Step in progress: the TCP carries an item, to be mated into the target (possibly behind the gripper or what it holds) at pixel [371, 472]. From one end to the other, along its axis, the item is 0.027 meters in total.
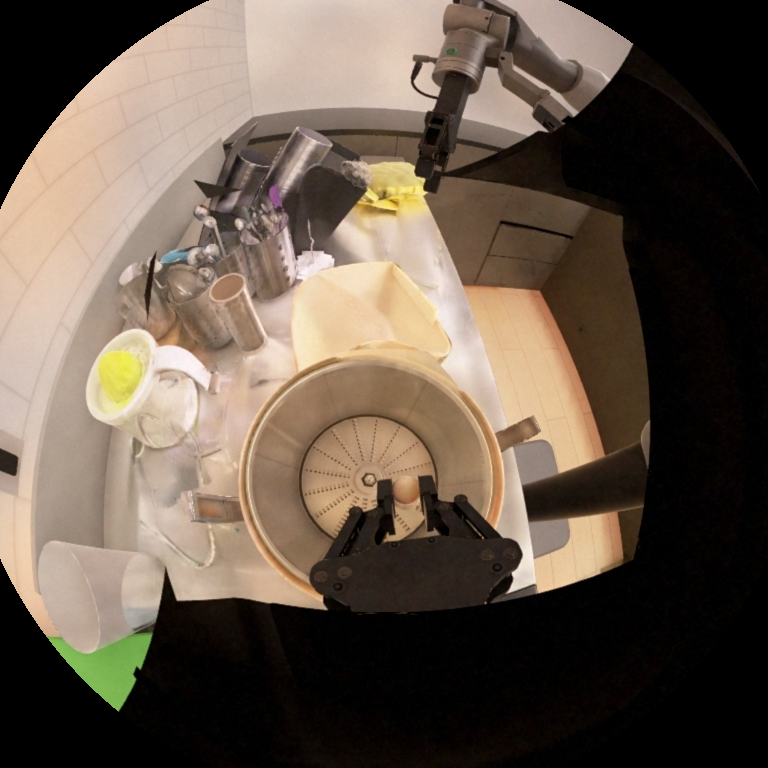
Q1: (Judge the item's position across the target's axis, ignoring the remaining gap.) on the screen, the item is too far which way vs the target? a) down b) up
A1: a

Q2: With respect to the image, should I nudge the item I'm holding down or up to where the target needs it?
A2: up

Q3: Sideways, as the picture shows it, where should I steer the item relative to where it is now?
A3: Further left

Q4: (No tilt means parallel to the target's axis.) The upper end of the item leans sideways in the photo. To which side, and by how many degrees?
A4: Left, 7°

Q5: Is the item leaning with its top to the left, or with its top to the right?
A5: Top to the left

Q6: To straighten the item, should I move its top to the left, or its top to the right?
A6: Top to the right
